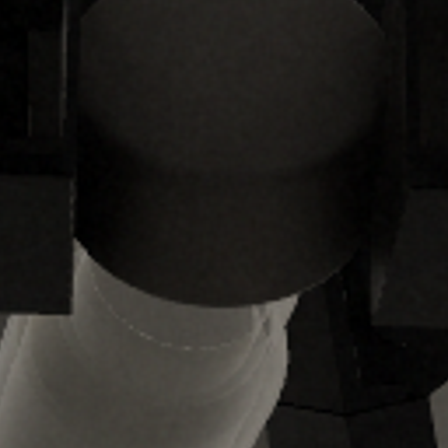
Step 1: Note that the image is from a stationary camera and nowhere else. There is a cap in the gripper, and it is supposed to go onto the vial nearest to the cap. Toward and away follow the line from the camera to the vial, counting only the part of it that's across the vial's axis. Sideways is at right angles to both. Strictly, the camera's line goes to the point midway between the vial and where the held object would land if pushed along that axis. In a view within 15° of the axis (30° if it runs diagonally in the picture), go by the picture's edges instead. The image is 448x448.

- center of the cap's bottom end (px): (218, 196)
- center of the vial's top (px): (192, 246)
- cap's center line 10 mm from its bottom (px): (226, 84)
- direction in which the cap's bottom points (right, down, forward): [-0.02, 0.66, 0.75]
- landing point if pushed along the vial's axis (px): (183, 270)
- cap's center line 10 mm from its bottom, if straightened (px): (255, 116)
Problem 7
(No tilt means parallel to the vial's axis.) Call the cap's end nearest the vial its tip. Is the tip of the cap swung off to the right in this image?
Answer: Yes.
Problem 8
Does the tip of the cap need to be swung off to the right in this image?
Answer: No.
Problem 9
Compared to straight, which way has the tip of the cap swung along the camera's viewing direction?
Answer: Toward the camera
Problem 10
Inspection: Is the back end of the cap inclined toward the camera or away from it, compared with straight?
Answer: The back end is inclined 9° away from the camera.
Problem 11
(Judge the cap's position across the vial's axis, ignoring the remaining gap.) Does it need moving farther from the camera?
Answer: Yes.
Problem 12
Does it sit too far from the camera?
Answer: No.
